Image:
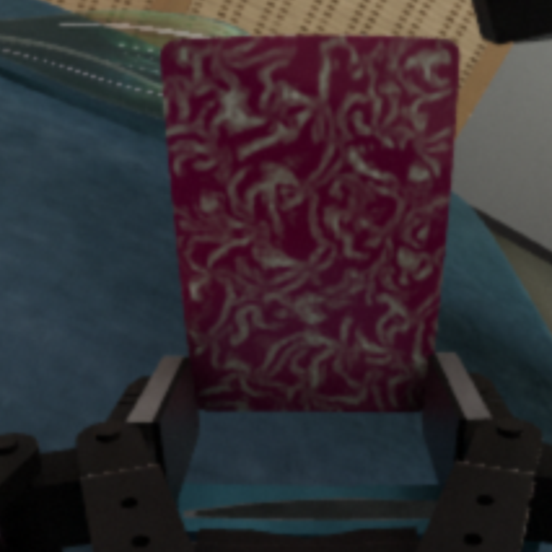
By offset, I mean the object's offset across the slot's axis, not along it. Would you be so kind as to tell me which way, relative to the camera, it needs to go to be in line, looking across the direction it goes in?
Toward the camera
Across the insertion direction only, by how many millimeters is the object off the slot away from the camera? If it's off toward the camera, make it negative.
+30 mm
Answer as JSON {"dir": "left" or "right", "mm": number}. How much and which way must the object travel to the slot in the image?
{"dir": "right", "mm": 7}
